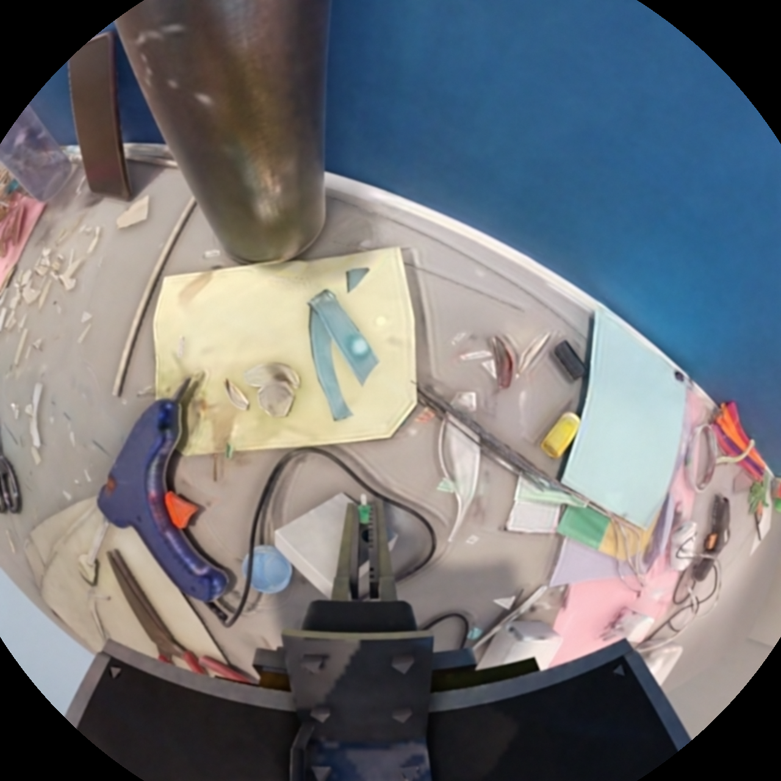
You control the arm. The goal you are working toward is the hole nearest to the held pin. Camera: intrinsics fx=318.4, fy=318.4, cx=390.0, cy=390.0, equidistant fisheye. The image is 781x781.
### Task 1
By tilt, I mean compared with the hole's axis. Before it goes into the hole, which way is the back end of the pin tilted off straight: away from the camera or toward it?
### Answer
The back end is tilted 7° away from the camera.
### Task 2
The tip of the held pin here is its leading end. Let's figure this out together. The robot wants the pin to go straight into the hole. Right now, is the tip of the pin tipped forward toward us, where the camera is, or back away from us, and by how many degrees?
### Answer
Forward toward us, 7 degrees.
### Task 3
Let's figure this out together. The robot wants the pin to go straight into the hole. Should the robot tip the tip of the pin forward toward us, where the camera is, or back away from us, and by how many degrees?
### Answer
Back away from us, 7 degrees.
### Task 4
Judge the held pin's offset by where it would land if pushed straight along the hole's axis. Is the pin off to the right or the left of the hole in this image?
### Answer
The left
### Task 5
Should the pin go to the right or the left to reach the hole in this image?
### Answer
The right
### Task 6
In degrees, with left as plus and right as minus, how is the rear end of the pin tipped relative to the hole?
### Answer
+16°
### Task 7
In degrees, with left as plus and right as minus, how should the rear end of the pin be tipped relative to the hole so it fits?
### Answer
-16°
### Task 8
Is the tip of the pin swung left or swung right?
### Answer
It's swung right.
